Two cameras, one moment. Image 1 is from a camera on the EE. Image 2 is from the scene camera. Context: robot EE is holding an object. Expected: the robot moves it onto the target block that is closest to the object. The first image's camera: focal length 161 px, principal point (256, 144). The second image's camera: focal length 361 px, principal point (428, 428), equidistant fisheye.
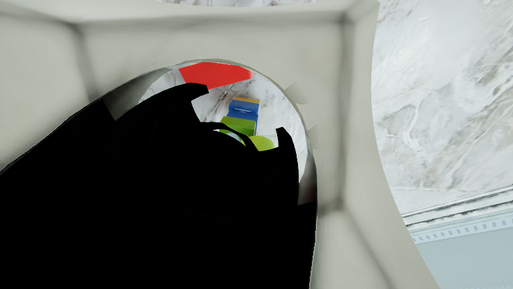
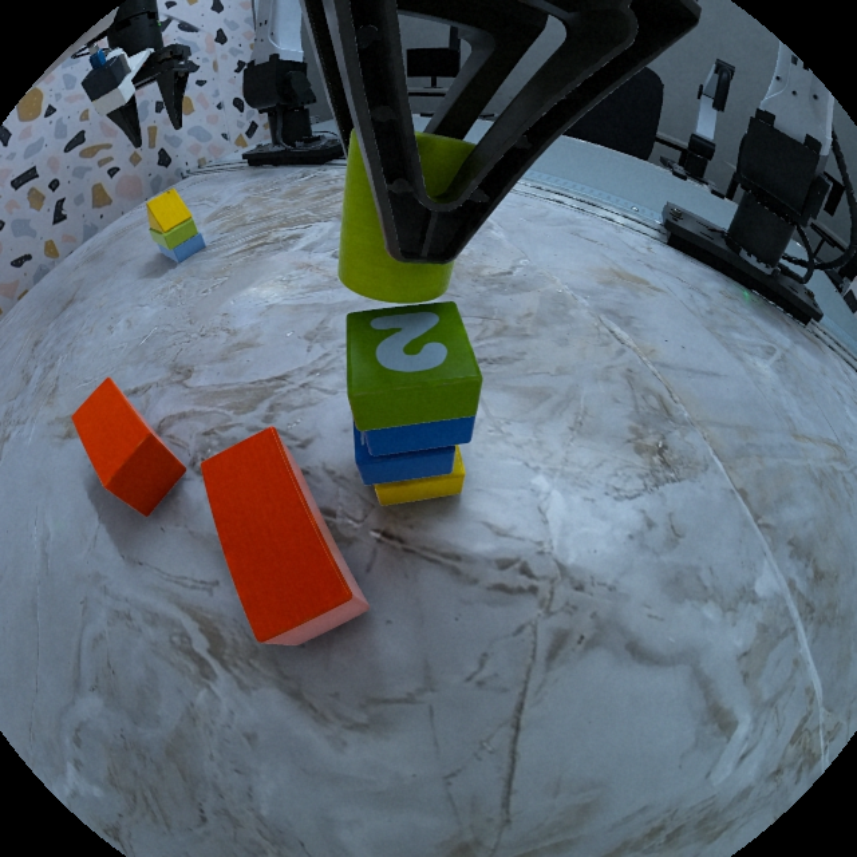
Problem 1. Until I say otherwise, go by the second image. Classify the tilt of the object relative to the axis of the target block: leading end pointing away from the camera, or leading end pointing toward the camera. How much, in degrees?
7° toward

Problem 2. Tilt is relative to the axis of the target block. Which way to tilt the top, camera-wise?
Toward the camera.

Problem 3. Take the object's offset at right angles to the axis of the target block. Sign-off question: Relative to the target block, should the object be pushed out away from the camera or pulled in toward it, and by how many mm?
In toward the camera, 18 mm

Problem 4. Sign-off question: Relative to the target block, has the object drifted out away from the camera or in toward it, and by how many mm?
Out away from the camera, 18 mm

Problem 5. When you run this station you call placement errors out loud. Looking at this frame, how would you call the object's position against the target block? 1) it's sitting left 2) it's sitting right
1

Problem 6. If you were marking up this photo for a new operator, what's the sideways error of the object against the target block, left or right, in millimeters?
Left, 3 mm

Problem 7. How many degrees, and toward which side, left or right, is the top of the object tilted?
11 degrees, right

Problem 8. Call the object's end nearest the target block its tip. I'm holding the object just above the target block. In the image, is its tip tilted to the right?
No
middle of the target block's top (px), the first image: (235, 141)
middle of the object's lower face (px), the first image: (257, 147)
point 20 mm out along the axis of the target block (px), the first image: (230, 156)
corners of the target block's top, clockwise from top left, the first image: (218, 123), (254, 128), (251, 156), (219, 151)
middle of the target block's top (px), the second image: (408, 340)
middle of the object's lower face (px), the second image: (393, 278)
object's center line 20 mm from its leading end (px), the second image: (405, 204)
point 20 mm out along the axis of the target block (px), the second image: (404, 264)
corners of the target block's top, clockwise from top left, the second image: (344, 311), (455, 298), (486, 377), (347, 396)
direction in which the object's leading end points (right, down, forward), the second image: [-0.18, 0.65, 0.74]
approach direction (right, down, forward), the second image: [0.00, 0.56, 0.83]
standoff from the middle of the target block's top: 5 mm
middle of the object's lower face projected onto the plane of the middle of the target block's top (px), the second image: (394, 295)
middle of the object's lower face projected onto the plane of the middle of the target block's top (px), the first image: (257, 143)

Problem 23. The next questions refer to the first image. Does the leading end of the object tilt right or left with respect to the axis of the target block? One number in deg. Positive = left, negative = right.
7

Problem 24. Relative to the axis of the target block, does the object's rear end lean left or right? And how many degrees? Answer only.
7° right
